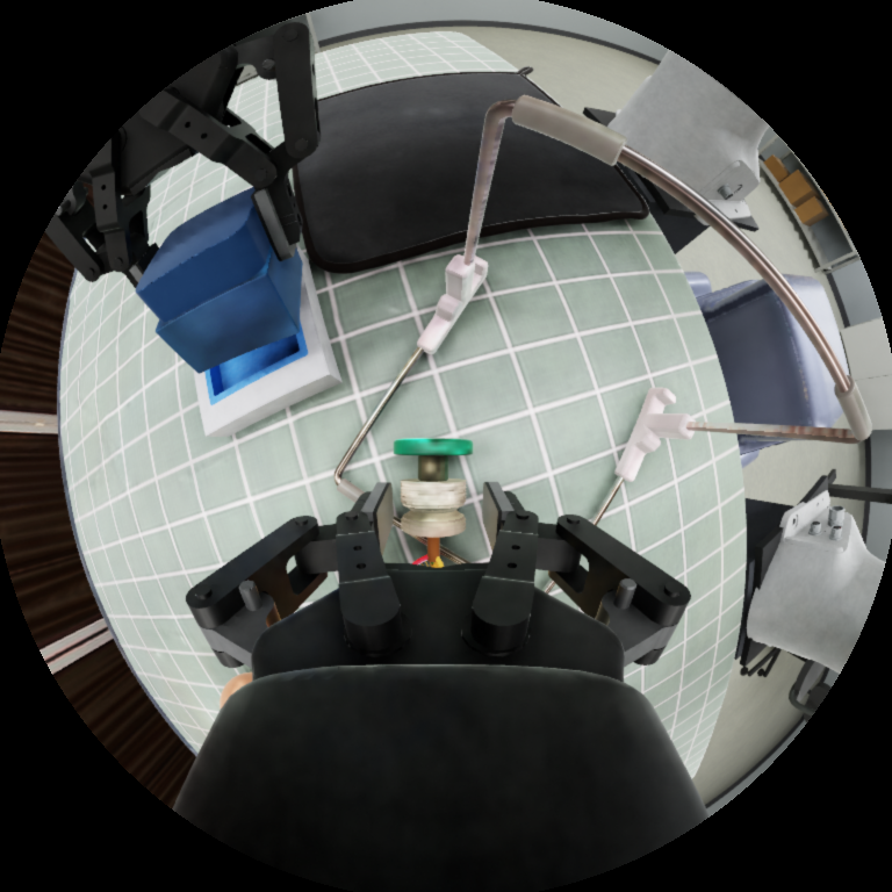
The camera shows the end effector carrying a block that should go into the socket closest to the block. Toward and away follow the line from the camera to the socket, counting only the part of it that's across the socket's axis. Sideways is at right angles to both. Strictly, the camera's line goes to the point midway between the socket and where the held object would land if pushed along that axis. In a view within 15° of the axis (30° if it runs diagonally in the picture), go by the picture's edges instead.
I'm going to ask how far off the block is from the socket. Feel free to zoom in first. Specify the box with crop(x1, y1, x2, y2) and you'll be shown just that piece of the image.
crop(130, 210, 400, 480)
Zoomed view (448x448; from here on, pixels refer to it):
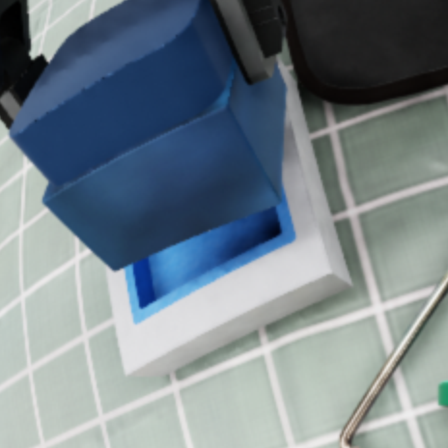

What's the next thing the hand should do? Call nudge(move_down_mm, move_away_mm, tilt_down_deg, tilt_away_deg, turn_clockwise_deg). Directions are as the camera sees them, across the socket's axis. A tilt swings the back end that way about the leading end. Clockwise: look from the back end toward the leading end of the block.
nudge(9.4, 9.5, 16, -13, -5)

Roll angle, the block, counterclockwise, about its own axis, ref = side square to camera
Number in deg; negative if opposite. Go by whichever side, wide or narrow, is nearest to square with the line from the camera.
-27
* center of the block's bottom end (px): [200, 169]
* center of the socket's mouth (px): [190, 195]
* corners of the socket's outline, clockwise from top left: [121, 168], [251, 90], [282, 233], [140, 310]
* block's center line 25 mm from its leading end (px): [165, 117]
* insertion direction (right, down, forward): [-0.02, 0.00, 1.00]
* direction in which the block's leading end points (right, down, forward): [0.02, 0.35, 0.94]
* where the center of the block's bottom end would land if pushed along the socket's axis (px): [220, 184]
